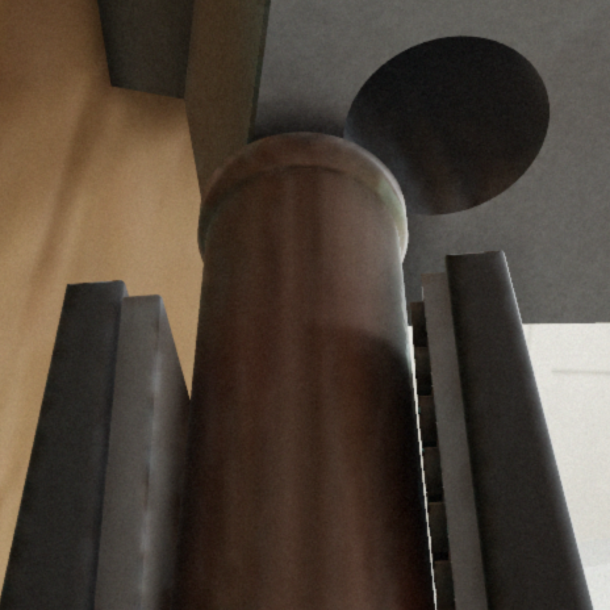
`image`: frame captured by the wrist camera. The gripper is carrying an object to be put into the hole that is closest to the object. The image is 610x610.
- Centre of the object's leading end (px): (302, 213)
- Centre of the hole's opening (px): (447, 128)
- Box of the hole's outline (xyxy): [343, 36, 549, 215]
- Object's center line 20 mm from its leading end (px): (302, 356)
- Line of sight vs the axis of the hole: 37.1 deg
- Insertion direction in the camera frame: [-0.16, -0.43, 0.89]
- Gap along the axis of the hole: 3 mm
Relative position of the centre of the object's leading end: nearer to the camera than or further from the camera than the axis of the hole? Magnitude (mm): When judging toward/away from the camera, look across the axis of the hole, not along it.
1 mm further
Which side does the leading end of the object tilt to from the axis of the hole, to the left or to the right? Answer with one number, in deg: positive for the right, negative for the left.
9.6
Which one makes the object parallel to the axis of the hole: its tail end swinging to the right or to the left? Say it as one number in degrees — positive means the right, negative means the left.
9.6
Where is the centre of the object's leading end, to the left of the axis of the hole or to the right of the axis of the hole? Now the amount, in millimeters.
17 mm left
